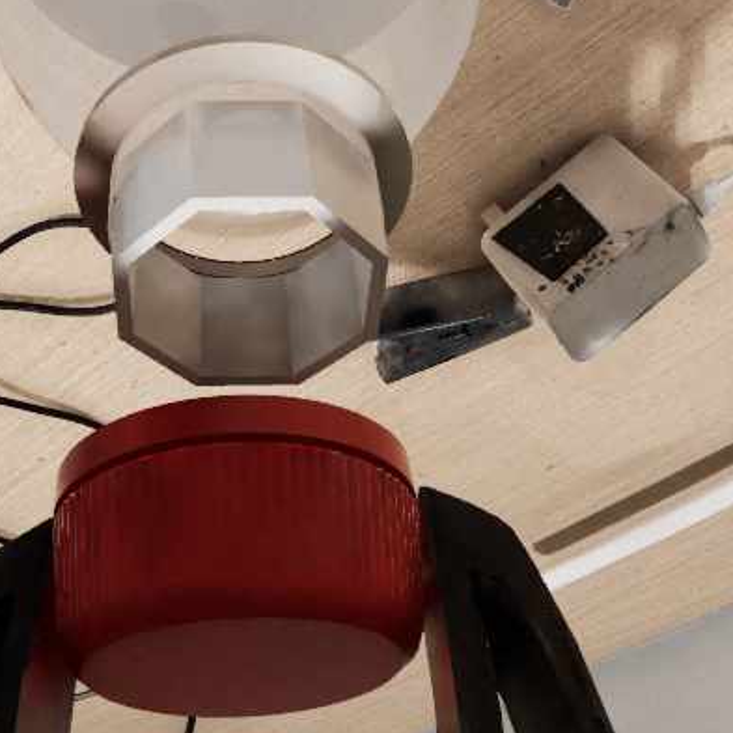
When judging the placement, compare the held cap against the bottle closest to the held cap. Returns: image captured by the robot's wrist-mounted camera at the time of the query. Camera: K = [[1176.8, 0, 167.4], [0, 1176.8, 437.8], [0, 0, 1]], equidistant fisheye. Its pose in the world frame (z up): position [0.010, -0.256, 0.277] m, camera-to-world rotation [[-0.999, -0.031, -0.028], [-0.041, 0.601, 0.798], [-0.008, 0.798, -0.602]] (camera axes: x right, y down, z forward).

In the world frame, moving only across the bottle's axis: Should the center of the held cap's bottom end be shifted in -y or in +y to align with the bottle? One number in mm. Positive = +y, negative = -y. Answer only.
-8.7
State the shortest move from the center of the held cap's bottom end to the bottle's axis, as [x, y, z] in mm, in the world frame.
[-1.1, -8.7, 0.0]
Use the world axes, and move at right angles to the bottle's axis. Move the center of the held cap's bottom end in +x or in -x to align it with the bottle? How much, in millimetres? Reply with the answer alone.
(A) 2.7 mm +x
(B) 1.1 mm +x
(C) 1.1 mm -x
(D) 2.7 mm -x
C
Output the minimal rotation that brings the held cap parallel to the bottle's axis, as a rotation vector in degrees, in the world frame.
[8, 2, 0]
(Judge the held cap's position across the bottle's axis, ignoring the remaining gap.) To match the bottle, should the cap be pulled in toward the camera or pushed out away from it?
Pulled in
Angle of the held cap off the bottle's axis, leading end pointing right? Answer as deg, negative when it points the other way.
-1
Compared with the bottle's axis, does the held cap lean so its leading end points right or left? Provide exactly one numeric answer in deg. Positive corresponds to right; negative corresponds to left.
-1
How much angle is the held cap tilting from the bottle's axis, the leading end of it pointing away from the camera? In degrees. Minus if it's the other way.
-8
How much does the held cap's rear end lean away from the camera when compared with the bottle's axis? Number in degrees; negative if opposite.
8
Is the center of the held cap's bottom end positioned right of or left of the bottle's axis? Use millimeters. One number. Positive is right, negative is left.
-2.1
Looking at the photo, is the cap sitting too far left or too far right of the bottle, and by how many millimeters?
Too far left, 2.1 mm
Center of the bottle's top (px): (250, 300)
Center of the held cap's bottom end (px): (233, 486)
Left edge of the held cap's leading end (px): (57, 495)
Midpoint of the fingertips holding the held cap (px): (241, 555)
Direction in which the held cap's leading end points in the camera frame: [-0.02, -0.87, 0.49]
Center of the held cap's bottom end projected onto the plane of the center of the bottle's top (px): (229, 363)
